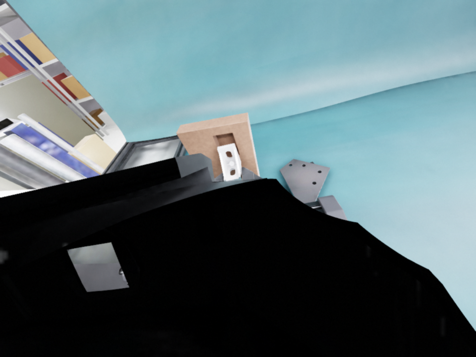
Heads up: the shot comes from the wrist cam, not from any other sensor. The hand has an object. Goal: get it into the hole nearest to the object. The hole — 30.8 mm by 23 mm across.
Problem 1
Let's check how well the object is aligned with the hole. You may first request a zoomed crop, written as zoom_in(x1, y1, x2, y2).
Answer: zoom_in(190, 100, 290, 200)
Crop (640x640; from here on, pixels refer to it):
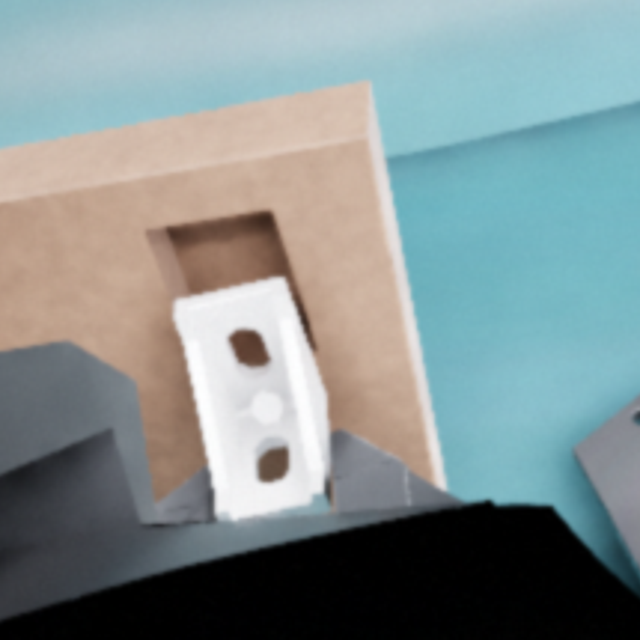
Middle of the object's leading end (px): (252, 351)
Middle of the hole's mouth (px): (233, 294)
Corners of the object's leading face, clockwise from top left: (171, 301), (286, 273), (327, 396), (223, 419)
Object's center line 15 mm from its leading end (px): (252, 410)
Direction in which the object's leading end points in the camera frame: [-0.04, -0.74, 0.67]
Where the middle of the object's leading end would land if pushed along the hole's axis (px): (256, 326)
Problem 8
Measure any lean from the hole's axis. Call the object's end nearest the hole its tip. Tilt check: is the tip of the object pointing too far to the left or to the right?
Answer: left
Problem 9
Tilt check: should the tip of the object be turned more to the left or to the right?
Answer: right
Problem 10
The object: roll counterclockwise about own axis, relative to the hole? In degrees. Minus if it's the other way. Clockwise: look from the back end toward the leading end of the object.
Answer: +2
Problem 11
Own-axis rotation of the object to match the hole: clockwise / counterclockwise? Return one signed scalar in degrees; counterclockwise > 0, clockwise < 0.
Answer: -2
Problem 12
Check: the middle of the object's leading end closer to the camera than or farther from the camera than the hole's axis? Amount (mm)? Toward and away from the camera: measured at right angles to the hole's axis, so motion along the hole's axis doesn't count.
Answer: 6 mm farther
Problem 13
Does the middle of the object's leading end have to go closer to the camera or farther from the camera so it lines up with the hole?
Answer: Closer
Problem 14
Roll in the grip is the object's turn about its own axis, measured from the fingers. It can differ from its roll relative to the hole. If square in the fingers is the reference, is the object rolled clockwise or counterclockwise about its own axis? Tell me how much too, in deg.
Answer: 2 deg clockwise
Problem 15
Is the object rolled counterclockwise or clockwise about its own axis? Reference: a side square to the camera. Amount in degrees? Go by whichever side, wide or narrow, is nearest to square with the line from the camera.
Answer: 17 deg counterclockwise
